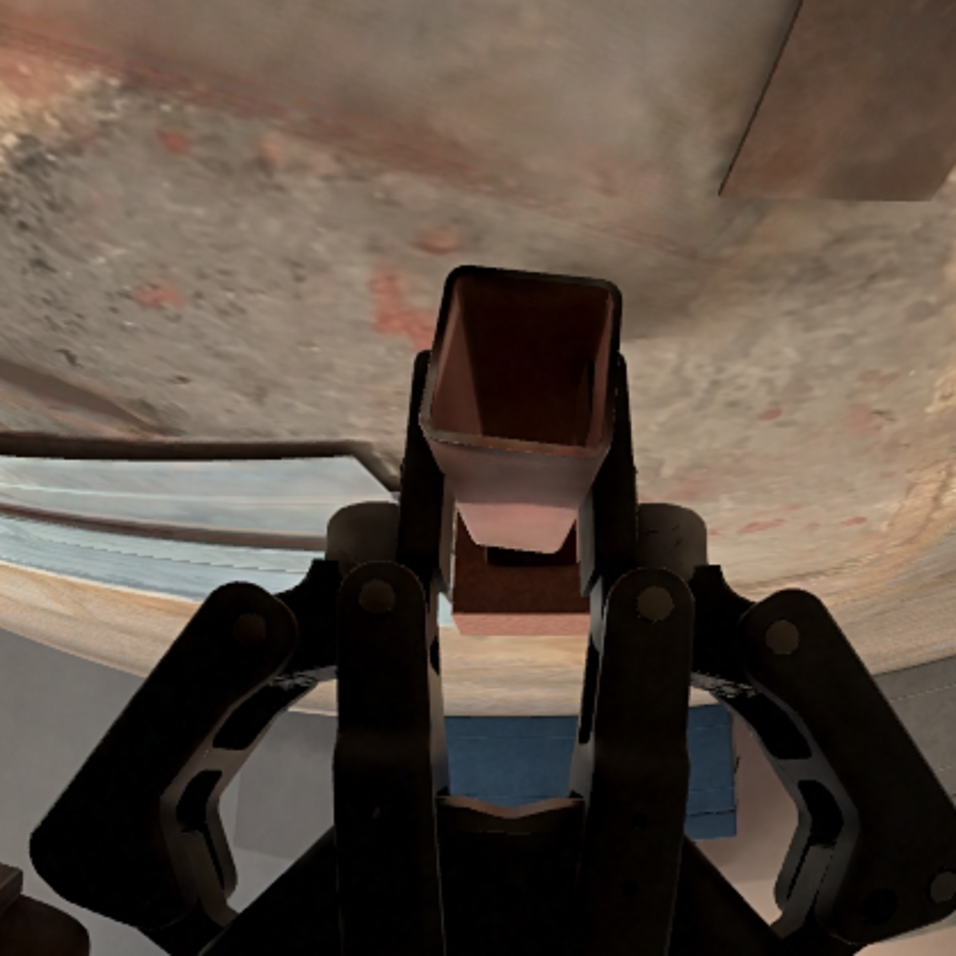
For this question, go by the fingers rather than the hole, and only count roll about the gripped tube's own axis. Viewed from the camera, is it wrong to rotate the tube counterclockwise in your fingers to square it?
No
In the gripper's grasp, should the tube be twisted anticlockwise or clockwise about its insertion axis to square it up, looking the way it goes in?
Anticlockwise
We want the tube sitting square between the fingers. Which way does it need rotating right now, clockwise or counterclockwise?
It needs rotating counterclockwise, by 6.4°.
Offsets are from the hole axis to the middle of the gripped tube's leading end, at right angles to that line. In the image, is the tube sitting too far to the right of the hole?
No
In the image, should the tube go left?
No
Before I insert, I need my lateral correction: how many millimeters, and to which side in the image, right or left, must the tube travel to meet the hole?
3.2 mm, right
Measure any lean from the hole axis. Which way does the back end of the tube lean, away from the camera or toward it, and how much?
Toward the camera, 9.8 degrees.
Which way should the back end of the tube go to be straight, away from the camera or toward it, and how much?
Away from the camera, 9.8 degrees.
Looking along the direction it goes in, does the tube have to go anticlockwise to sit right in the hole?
Yes
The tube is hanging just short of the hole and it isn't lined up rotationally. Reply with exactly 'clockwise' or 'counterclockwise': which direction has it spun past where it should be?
clockwise
